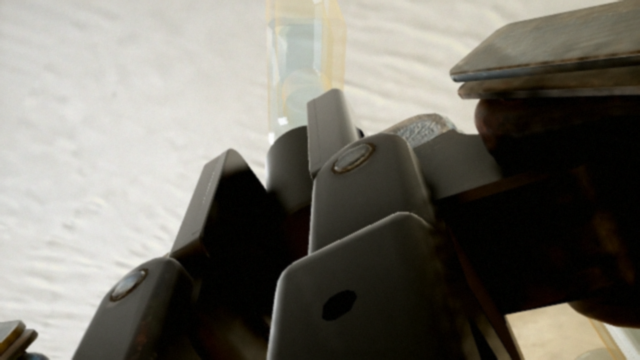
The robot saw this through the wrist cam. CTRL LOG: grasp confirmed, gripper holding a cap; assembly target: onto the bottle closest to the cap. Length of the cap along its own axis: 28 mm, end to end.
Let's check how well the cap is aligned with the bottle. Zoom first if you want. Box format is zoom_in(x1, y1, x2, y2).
zoom_in(190, 40, 390, 240)
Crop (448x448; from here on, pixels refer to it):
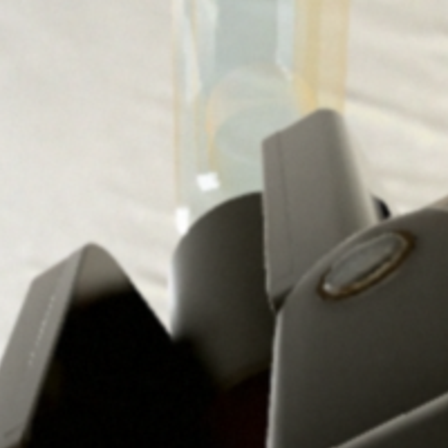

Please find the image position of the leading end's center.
[269, 281]

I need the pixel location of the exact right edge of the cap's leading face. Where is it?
[370, 266]

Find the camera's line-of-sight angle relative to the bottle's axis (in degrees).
25

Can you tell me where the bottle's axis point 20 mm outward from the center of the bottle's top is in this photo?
[281, 250]

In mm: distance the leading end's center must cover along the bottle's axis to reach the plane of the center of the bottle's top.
19.5 mm

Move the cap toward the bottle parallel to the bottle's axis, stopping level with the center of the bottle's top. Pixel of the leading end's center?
[258, 189]

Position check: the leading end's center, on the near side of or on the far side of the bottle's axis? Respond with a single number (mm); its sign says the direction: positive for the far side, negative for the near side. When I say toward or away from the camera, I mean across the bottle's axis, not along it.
+3.5

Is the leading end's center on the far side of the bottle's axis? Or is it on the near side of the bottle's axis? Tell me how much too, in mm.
3.5 mm to the far side

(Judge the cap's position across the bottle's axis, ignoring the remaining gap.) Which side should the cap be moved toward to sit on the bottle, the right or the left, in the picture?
right

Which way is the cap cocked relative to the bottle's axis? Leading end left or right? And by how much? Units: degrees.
2° left

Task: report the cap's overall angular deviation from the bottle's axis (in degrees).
2
